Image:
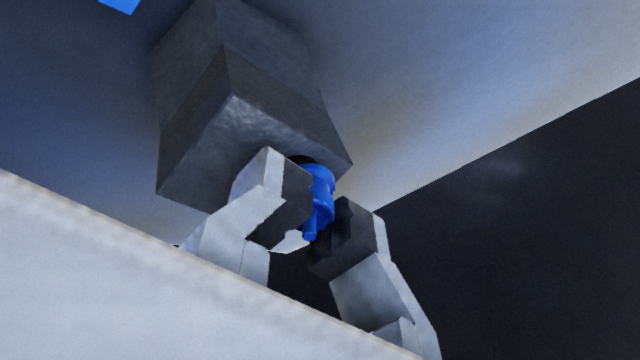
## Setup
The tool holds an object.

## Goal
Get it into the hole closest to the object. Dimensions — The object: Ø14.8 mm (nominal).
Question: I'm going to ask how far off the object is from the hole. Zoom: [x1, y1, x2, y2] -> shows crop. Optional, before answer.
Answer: [250, 130, 400, 280]
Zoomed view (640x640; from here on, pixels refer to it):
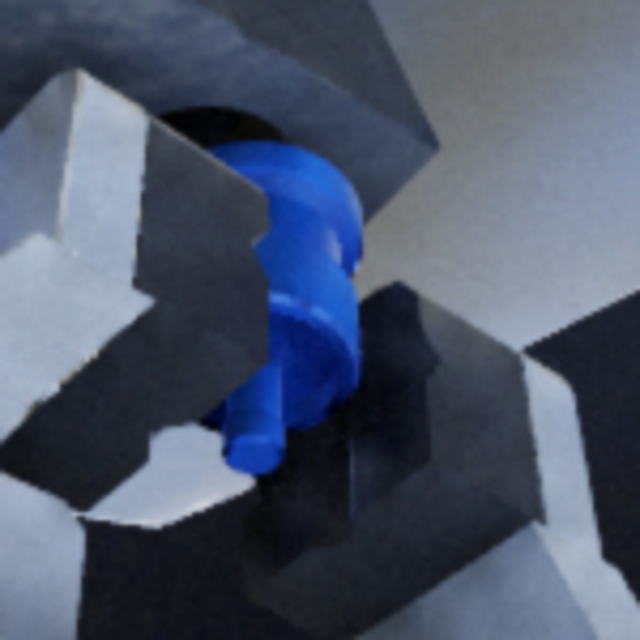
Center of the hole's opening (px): (194, 196)
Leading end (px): (258, 216)
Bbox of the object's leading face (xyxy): [154, 136, 361, 290]
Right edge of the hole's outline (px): (301, 161)
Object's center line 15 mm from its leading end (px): (254, 371)
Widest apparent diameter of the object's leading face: 208 px
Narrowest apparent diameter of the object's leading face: 154 px
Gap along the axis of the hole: 3 mm
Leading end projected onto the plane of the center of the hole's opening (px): (247, 187)

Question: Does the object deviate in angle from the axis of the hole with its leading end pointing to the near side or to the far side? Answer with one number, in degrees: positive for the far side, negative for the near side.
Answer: 3

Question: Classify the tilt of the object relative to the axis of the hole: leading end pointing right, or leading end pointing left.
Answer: Right

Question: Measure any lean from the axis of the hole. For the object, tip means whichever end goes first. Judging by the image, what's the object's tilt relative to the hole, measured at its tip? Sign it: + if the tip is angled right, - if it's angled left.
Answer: 14°
